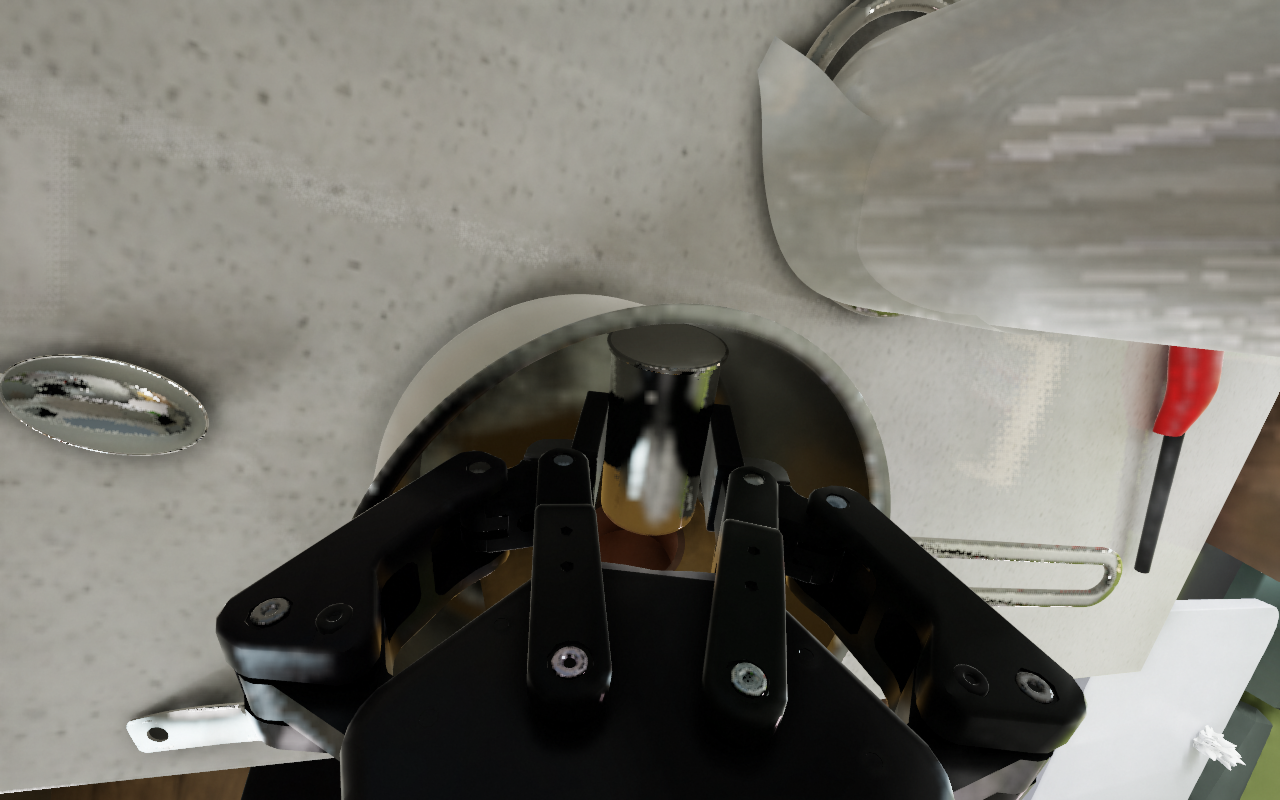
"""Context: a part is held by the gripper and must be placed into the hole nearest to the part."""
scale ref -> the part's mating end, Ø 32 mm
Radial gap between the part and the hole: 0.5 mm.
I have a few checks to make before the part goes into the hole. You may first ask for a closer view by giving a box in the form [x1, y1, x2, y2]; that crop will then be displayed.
[430, 220, 790, 580]
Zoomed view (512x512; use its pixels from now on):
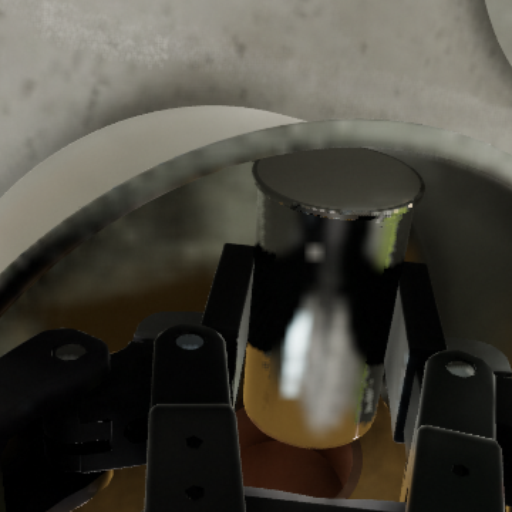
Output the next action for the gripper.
Tilt the part's tail end 12° toward the camera, pivoting on its leading end. Move the part 4.8 mm left and 8.3 mm toward the camera. Then push it straight in.
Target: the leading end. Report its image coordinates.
(309,404)
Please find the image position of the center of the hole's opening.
(283,452)
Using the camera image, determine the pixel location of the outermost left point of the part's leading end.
(243,396)
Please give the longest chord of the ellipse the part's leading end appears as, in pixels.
133
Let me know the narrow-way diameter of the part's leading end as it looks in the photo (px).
88
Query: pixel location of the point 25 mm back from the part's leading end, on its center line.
(320,317)
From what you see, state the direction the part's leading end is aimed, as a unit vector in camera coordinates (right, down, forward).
[-0.09, 0.87, 0.49]
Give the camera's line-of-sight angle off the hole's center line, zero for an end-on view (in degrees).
34
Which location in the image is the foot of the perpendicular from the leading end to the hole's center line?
(286,430)
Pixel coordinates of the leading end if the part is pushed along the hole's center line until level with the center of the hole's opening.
(306,426)
